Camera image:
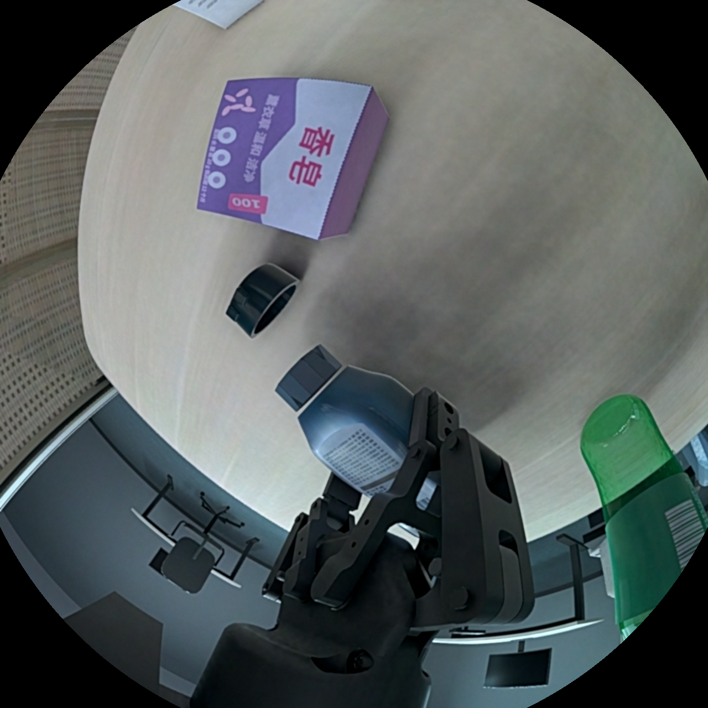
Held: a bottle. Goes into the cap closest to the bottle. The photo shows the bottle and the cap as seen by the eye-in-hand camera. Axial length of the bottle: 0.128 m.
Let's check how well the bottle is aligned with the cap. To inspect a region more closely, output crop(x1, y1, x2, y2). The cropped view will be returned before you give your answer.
crop(210, 280, 500, 570)
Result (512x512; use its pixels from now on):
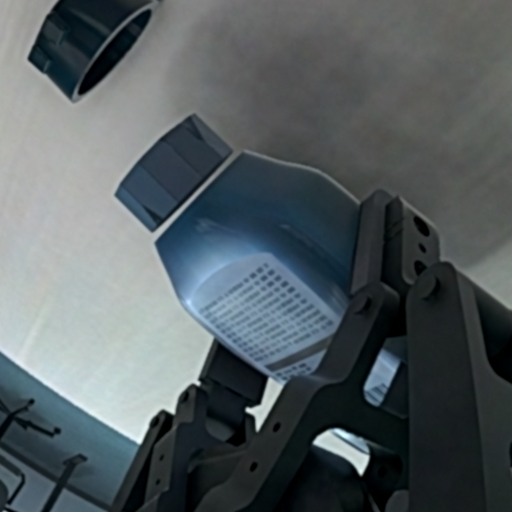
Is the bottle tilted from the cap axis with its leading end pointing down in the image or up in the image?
up
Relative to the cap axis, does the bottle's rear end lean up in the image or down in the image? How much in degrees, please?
5 degrees down
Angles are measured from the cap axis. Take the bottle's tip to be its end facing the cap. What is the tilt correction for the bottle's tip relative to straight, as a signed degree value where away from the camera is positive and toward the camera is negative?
-10°
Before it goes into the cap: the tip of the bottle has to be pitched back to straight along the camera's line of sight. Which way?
Toward the lens
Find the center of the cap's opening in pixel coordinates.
[115, 52]
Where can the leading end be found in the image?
[155, 155]
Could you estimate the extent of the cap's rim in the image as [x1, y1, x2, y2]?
[77, 8, 151, 95]
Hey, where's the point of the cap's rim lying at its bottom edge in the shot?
[78, 95]
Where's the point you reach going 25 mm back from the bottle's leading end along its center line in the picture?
[214, 213]
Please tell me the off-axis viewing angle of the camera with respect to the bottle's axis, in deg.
81
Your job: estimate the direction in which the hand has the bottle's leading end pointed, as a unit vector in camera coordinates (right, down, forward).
[-0.72, -0.70, 0.04]
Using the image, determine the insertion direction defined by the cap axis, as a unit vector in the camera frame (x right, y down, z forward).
[-0.75, -0.64, -0.13]
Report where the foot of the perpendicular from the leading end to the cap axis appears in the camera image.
[188, 115]
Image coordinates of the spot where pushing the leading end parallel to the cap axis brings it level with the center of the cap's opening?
[80, 91]
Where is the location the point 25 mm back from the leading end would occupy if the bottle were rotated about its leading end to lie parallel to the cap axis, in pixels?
[218, 206]
